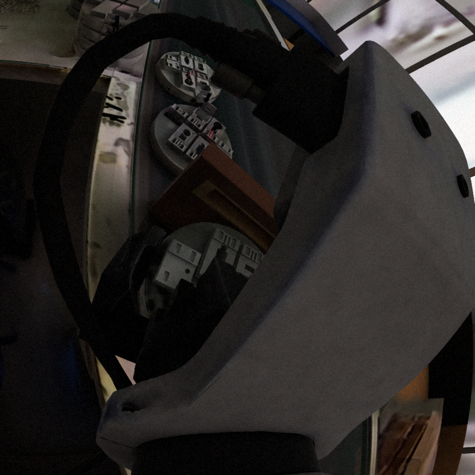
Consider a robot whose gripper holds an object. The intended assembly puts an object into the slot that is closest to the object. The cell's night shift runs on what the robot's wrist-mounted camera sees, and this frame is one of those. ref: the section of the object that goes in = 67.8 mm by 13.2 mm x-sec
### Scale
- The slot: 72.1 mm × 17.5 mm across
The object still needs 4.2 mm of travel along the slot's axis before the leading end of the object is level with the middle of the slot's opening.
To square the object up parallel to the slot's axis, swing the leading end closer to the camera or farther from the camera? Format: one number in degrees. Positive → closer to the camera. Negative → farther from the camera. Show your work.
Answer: Leading end at (235, 235)
20 mm back along its center line: (229, 255)
If it were straight, that would be at (227, 255)
The difference has a component of 0.4 px closer to the camera
At about 0.62 px/mm, that's 0.4 / 0.62 = 0.6 mm
Its back end leans asin(0.6 / 20) = 2° that way, so its leading end points farther from the camera
Answer: 2

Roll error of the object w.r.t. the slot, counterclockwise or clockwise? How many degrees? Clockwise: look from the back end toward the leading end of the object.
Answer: 7 degrees counterclockwise

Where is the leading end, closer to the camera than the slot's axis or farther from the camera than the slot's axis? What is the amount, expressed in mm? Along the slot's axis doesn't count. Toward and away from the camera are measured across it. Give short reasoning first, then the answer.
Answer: Leading end at (235, 235), slot at (243, 222)
Gap along the axis ≈ 4.2 mm
Pushed straight in, it lands at (237, 231)
Its miss has a component of 10.8 px farther from the camera
Scale that way ≈ 0.73 px/mm
Offset = 10.8 / 0.73 = 14.8 mm
Answer: 14.8 mm farther

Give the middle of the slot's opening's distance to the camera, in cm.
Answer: 18.9 cm

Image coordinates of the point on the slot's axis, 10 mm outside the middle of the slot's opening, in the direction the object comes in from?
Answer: (239, 232)

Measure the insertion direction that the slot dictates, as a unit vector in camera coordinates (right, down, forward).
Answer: [0.31, -0.78, 0.54]

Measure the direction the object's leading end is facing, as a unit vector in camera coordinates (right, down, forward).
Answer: [0.24, -0.79, 0.57]
